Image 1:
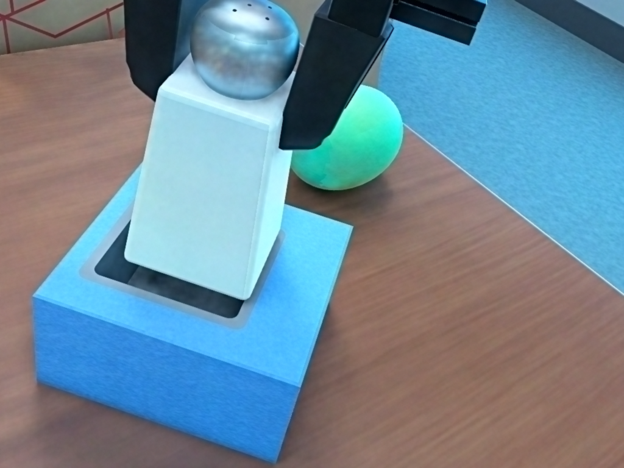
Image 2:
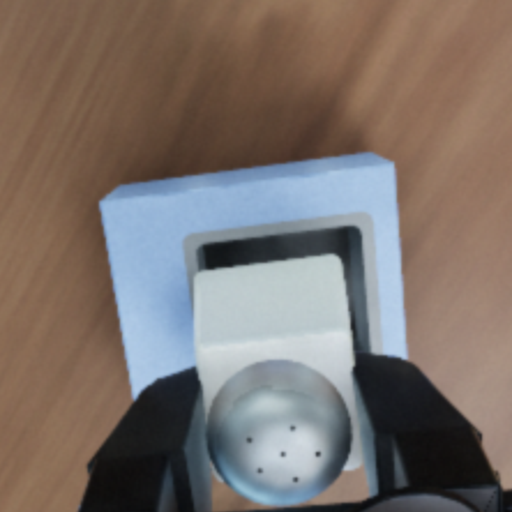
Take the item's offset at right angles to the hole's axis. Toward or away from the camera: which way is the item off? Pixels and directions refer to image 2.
Away from the camera
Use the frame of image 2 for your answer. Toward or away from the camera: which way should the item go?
Toward the camera
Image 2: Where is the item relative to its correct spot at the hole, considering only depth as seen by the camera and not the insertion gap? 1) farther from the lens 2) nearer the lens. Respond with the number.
1
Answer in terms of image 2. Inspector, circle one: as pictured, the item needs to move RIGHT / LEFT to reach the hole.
Right
